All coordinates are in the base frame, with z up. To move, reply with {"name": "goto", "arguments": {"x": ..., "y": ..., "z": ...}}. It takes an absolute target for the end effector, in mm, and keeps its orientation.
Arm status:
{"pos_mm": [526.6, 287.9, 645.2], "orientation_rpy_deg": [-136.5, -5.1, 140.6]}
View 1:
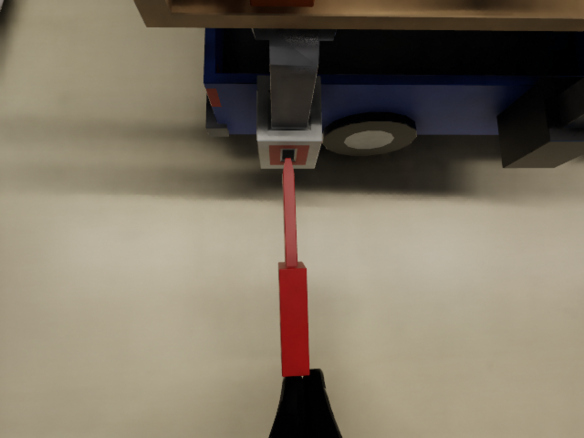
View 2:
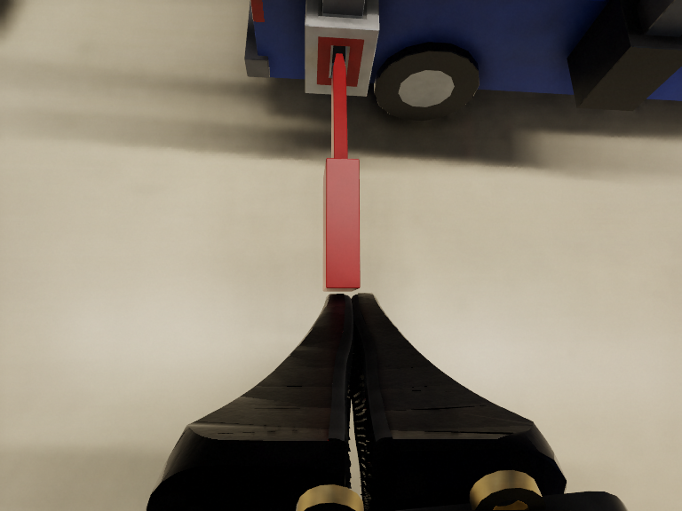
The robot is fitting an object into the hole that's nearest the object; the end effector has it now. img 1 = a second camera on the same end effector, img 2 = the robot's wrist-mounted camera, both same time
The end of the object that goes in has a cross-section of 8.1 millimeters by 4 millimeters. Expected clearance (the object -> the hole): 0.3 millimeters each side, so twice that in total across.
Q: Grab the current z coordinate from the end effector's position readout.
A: 645.2
